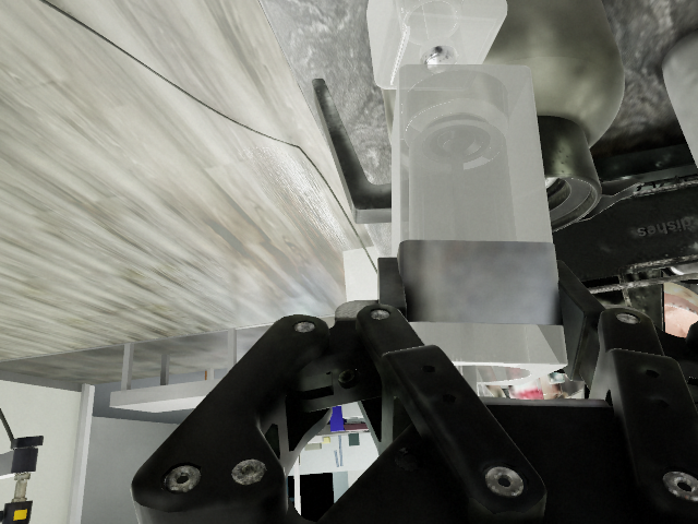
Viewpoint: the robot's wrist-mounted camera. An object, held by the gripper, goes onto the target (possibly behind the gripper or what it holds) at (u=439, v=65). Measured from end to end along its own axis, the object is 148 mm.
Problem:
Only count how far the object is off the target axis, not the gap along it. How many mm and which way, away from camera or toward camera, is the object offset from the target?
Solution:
4.1 mm toward the camera.
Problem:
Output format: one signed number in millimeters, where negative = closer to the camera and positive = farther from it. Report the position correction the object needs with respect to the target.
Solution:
4.1
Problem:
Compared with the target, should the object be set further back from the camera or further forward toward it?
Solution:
Further back
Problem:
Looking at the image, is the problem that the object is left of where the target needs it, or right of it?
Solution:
It's right of it.
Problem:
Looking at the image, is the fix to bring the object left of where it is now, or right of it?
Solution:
The fix is to bring it left.
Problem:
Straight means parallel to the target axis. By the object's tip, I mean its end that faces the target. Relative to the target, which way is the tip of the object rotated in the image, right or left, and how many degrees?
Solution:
Right, 6 degrees
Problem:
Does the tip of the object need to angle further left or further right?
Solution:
Further left
